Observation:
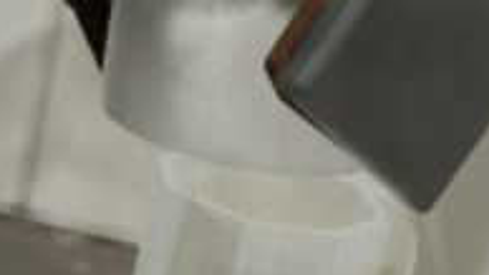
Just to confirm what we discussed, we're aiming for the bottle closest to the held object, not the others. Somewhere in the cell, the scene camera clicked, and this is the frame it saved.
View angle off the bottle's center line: 72 degrees

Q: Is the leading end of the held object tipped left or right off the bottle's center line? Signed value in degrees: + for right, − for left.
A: 3

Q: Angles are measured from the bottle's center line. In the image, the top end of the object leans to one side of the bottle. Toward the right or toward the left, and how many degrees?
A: Toward the left, 3°
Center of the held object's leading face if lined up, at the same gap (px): (287, 129)

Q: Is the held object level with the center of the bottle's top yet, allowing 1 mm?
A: No
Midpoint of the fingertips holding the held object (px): (216, 73)
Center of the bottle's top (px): (274, 188)
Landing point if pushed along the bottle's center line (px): (234, 178)
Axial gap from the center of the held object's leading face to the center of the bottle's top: 6.4 mm

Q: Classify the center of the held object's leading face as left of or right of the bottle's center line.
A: Left

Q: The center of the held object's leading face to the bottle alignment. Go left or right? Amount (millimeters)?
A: 4.1 mm right
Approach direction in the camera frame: [-0.24, 0.88, 0.40]

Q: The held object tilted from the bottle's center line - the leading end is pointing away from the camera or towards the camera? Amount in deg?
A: 1 degree away
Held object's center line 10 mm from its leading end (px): (264, 23)
